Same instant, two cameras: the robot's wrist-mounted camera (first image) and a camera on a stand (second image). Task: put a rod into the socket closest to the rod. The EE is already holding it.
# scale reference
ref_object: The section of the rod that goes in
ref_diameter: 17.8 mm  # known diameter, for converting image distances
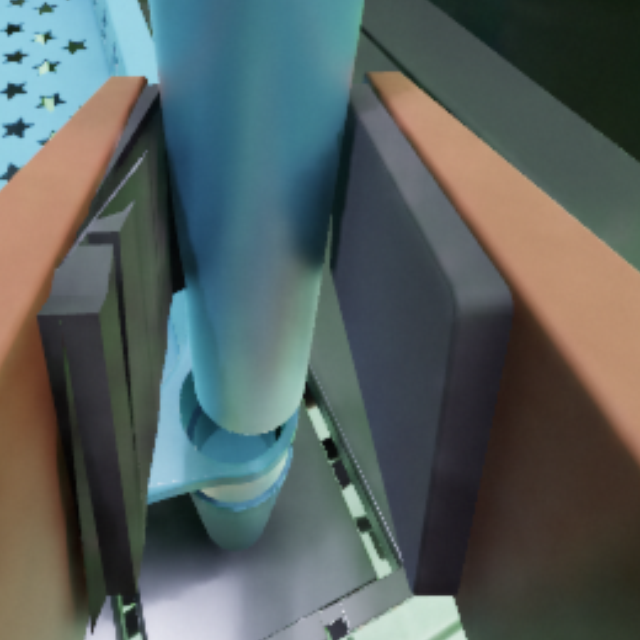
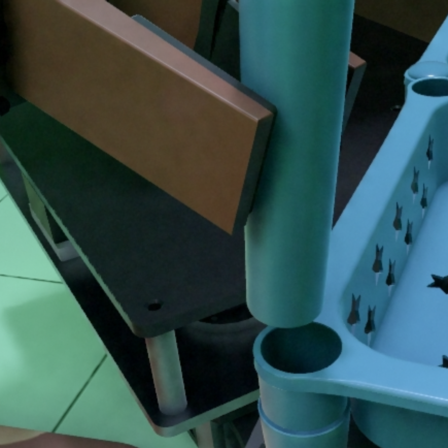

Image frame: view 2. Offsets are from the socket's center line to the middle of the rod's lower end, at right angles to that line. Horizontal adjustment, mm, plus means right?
3.2 mm
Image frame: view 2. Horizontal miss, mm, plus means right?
-3.2 mm
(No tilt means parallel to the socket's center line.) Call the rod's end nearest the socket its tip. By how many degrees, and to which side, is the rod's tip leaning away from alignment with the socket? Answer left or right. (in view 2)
5 degrees, left
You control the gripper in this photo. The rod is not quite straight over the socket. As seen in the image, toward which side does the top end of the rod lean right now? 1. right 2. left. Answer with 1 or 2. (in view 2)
1
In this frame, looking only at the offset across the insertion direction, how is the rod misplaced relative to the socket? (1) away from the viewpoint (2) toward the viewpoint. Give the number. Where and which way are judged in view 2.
2
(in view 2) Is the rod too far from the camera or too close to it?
Too close to the camera, by 0.7 mm.
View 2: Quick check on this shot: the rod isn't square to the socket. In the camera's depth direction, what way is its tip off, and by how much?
Away from the camera, 4°
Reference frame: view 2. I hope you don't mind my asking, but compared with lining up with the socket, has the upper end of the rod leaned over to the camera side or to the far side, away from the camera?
Camera side
